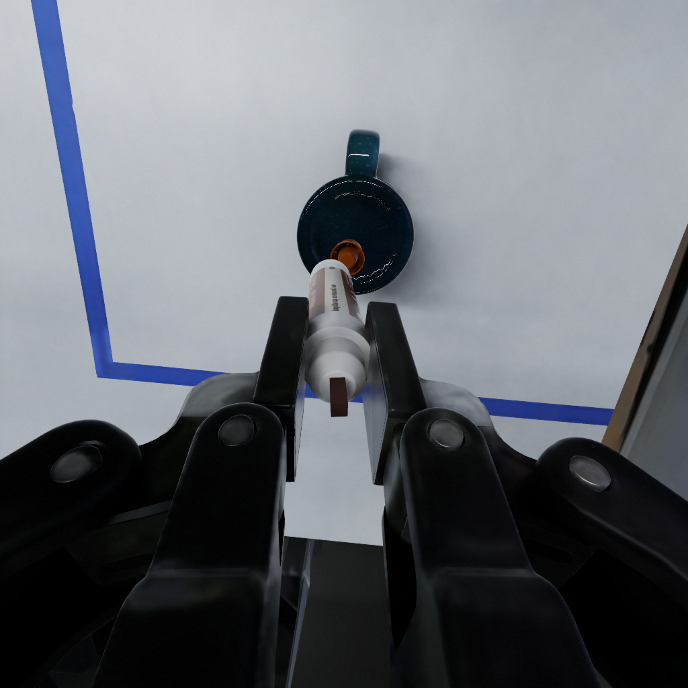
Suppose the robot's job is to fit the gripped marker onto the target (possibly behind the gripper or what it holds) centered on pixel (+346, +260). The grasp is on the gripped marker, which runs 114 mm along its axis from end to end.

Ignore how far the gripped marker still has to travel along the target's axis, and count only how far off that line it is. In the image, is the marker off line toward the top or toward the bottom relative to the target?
Toward the bottom
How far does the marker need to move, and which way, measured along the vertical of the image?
3.7 mm toward the top
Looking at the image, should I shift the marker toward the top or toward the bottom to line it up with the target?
Shift it toward the top of the image.
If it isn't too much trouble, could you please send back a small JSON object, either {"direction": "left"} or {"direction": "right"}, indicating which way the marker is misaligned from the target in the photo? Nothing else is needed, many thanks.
{"direction": "left"}
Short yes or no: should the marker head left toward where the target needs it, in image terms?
No
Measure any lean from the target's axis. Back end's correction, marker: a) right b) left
b
